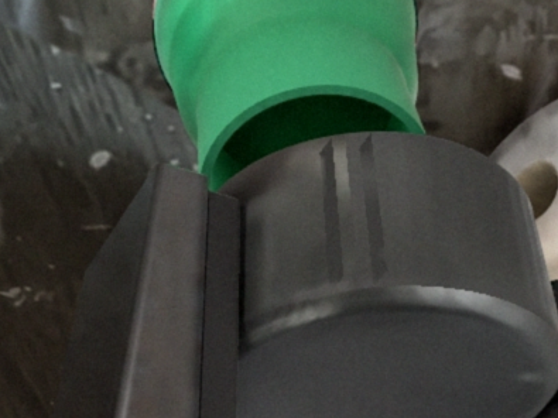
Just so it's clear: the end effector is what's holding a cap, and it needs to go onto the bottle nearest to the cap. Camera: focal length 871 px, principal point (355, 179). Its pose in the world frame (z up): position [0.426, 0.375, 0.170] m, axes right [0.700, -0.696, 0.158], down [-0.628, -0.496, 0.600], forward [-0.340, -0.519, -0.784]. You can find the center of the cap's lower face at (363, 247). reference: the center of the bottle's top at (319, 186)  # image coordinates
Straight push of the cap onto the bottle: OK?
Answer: Not yet. Tilt the cap's back end 6.3° to the right and 11.3° nearer to the camera, pivoting on its leading end. Move the cap 3 mm to the left and 2 mm further from the camera. Then push it straight on.

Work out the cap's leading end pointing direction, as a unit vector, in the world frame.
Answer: [0.20, 0.09, -0.97]

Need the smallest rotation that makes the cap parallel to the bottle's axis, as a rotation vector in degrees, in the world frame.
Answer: [-5, 12, 0]

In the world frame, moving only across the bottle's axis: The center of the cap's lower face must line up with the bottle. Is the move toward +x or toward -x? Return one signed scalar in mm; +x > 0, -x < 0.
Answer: -4
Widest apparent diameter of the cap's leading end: 344 px
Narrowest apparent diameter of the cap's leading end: 203 px
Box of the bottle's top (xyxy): [200, 85, 434, 273]
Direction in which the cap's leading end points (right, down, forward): [-0.08, -0.76, 0.65]
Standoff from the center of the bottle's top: 14 mm
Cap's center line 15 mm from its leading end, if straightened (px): (390, 356)
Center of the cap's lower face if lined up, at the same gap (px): (335, 267)
